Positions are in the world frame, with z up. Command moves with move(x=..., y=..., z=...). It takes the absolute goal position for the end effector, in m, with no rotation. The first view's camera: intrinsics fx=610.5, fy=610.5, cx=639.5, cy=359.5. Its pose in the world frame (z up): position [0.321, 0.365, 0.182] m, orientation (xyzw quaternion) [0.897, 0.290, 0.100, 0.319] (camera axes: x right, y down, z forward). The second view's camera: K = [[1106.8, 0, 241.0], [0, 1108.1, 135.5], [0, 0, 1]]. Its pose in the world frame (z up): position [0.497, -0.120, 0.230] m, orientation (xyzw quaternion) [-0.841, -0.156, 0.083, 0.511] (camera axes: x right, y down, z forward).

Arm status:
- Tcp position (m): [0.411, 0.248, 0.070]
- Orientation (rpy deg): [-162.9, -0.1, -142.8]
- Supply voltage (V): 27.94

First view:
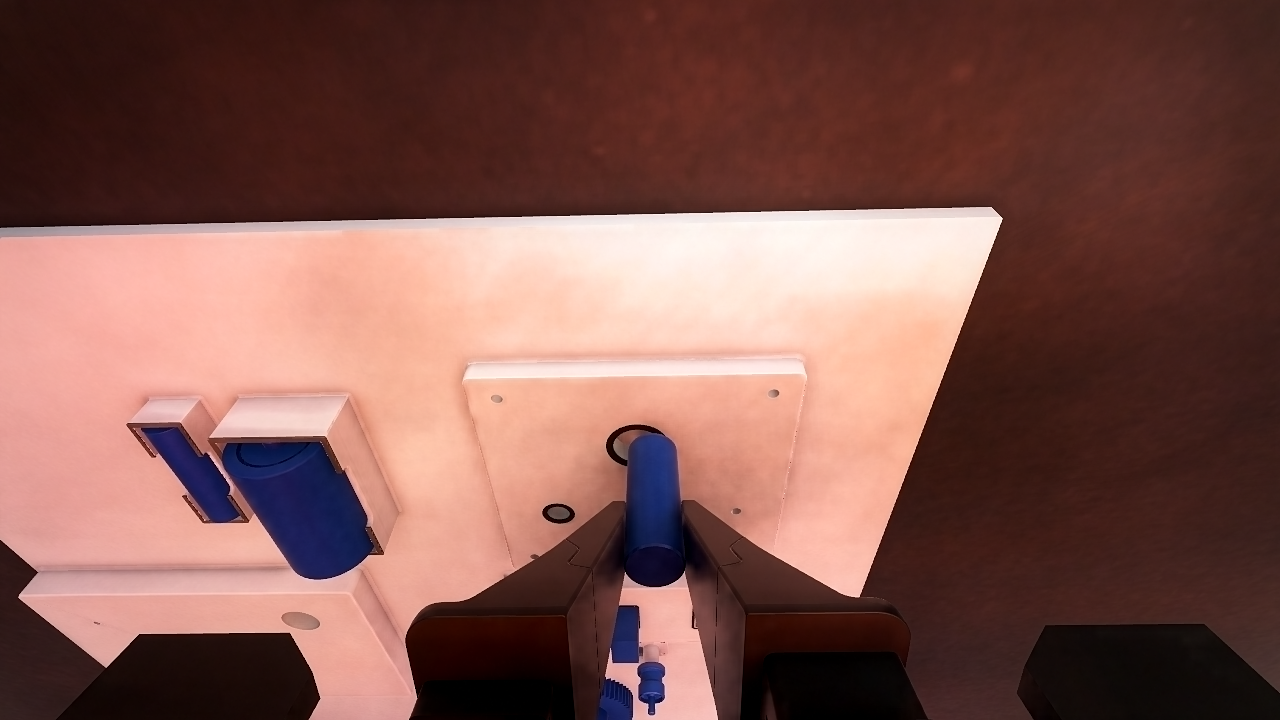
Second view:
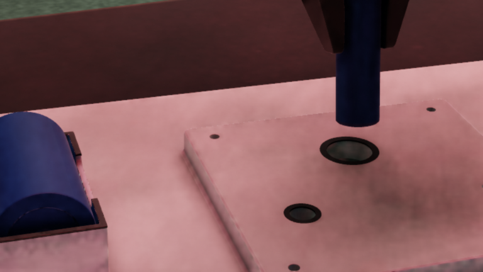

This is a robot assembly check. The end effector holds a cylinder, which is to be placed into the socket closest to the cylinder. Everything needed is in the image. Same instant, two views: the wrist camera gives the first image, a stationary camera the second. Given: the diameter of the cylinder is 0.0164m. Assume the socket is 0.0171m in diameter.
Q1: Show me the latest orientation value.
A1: [-162.9, -0.1, -142.8]
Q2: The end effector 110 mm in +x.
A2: move(x=0.521, y=0.248, z=0.070)
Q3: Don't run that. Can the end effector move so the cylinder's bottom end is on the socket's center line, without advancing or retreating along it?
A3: move(x=0.411, y=0.240, z=0.070)
